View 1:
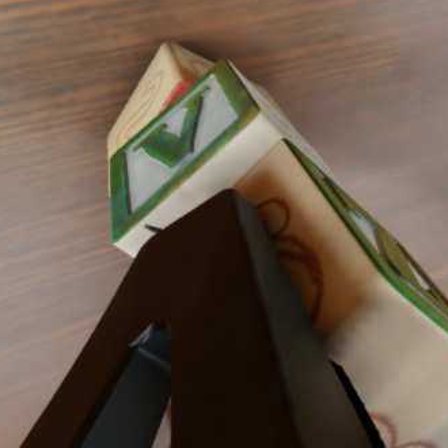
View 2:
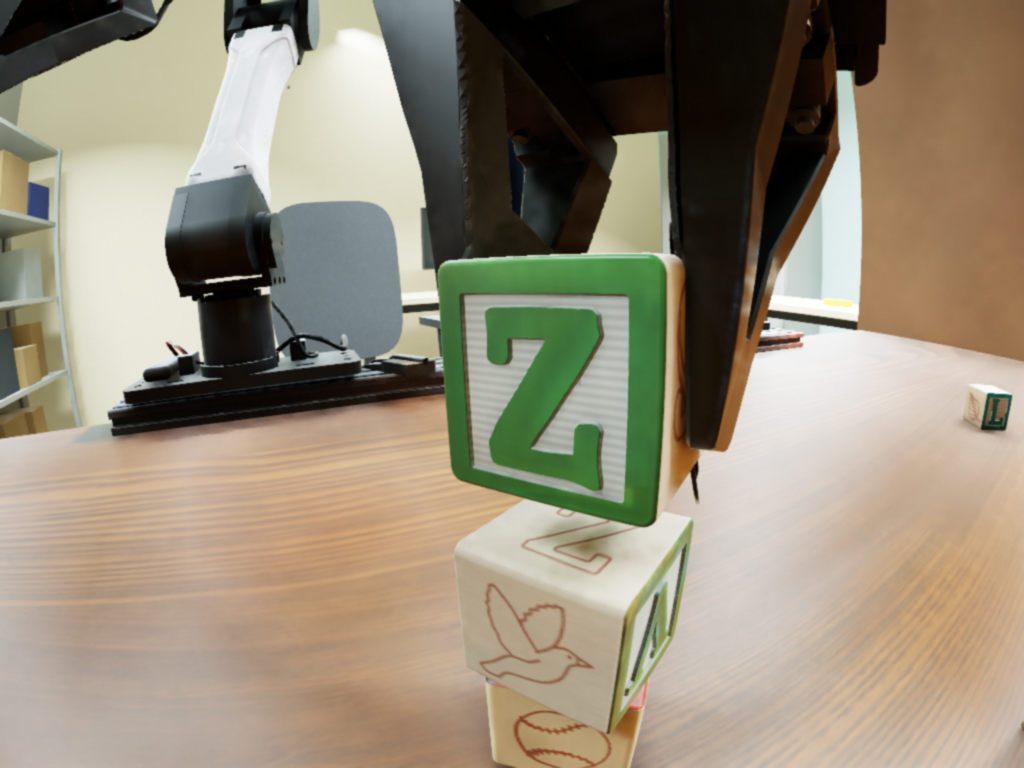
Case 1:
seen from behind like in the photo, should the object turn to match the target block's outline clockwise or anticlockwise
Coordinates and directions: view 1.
clockwise
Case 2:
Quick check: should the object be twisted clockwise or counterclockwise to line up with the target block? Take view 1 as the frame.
clockwise
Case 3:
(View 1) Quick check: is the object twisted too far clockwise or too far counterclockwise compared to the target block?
counterclockwise
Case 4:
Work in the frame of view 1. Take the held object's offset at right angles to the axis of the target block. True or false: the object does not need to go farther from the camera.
False
